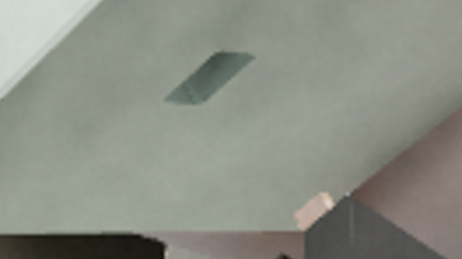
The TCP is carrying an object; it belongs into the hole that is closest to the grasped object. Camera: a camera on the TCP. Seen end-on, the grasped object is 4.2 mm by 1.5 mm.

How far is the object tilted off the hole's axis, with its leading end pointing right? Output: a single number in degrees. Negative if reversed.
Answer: -7
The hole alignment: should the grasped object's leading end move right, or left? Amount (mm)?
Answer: 3.5 mm left
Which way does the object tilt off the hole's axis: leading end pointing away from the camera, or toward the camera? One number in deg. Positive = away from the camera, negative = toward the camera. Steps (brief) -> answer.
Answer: If it were straight, the object would be seen about 71° from end-on
It's seen about 80° from end-on
Its rear end leans 80 - 71 = 9° away from the camera, so its leading end points toward the camera
=> -9
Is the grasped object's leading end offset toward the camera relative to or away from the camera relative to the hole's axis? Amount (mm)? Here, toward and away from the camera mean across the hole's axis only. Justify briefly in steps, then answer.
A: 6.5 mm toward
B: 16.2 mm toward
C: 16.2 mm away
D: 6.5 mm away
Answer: Leading end at (309, 203), hole at (209, 78)
Gap along the axis ≈ 15.2 mm
Pushed straight in, it lands at (249, 85)
Its miss has a component of 24.6 px away from the camera
Scale that way ≈ 3.81 px/mm
Offset = 24.6 / 3.81 = 6.5 mm
=> D
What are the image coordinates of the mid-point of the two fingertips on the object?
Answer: (351, 258)
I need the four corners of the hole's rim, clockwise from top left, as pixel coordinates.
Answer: (160, 101), (218, 50), (257, 55), (201, 105)
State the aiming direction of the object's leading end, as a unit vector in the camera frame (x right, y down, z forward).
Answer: [-0.55, -0.82, 0.16]
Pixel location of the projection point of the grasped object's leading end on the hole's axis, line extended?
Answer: (270, 200)
